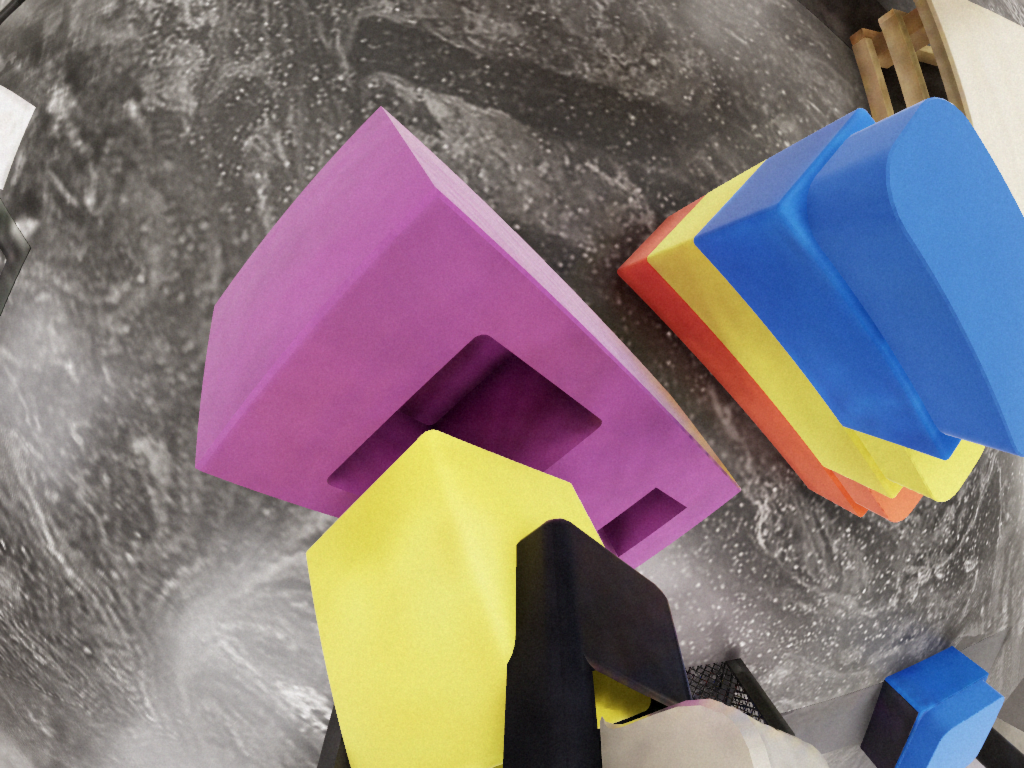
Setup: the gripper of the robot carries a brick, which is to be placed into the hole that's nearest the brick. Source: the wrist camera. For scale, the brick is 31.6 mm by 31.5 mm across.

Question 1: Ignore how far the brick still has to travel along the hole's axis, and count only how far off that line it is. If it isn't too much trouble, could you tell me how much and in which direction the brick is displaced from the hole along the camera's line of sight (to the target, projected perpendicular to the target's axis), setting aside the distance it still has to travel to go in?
1.9 mm away from the camera
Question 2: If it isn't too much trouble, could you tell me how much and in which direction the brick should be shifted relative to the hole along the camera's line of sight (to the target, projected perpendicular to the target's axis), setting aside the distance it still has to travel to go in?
1.9 mm toward the camera
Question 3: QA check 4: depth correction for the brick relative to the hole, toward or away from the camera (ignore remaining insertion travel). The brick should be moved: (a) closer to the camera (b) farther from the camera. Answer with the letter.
a
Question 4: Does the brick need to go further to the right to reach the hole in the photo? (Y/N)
Y
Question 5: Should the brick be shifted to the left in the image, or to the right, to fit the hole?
It should be shifted to the right.
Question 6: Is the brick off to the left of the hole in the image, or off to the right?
It's off to the left.
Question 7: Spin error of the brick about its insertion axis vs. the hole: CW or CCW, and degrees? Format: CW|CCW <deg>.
CCW 4
